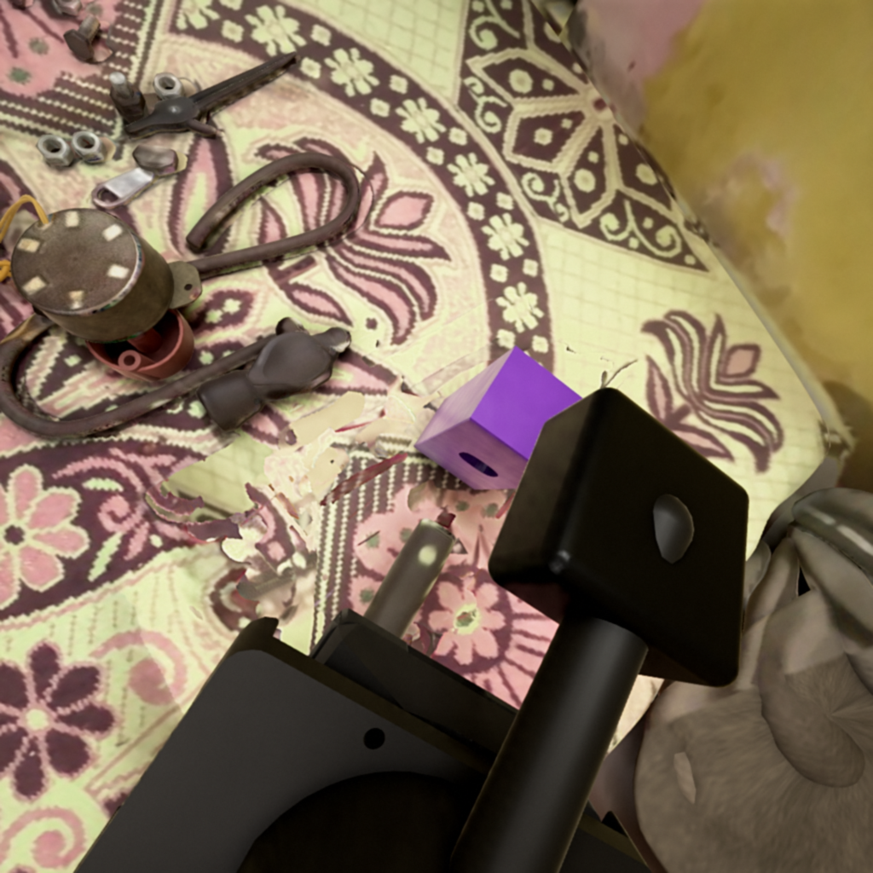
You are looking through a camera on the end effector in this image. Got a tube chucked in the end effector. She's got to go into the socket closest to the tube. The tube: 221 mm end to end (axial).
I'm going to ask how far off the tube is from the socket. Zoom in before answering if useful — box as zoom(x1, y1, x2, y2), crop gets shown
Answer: zoom(290, 400, 550, 660)
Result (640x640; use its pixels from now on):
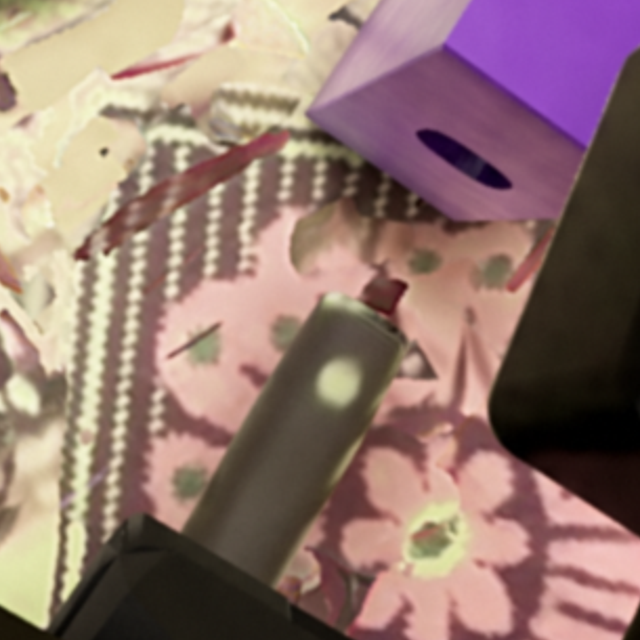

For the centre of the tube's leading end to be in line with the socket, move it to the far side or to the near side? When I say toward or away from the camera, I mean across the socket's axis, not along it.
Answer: near side

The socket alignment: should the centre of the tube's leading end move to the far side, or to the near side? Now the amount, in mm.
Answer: 5.7 mm to the near side

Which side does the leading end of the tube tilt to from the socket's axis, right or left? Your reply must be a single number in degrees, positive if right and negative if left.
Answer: -1.4

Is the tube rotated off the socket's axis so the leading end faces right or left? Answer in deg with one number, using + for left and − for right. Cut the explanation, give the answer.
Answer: 1.4

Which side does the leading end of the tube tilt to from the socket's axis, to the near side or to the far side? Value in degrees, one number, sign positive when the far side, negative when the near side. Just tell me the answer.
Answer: 4.2

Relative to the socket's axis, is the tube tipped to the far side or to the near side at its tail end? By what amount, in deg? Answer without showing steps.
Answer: 4.2° to the near side

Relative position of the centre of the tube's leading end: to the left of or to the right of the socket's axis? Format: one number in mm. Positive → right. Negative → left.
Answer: -0.1
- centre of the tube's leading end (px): x=369, y=313
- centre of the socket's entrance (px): x=463, y=159
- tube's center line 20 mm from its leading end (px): x=313, y=410
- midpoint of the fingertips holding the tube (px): x=198, y=595
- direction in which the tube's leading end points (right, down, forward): [0.50, -0.80, 0.33]
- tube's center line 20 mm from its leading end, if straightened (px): x=311, y=409
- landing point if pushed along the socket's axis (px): x=459, y=165
